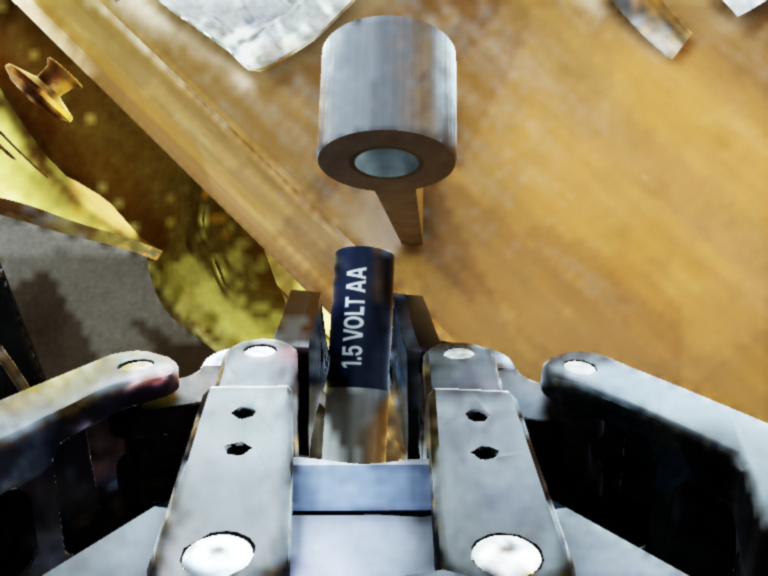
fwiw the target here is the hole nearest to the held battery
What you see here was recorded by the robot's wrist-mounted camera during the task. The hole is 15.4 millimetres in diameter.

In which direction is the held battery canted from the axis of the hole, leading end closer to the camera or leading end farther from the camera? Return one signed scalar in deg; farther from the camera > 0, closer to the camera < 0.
-3

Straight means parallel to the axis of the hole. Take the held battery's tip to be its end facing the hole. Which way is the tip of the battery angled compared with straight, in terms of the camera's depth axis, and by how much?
Toward the camera, 3°
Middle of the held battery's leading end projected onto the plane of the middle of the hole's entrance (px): [367, 168]
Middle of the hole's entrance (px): [386, 163]

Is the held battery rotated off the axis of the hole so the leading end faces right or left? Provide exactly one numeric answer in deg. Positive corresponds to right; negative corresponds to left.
1

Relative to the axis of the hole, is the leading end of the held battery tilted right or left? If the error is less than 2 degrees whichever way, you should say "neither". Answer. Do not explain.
neither
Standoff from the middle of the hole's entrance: 22 mm
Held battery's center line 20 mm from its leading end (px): [360, 337]
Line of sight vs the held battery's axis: 74 degrees
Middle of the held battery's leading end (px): [365, 253]

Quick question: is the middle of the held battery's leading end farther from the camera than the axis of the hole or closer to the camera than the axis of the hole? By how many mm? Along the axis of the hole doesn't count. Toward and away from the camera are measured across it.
3 mm farther
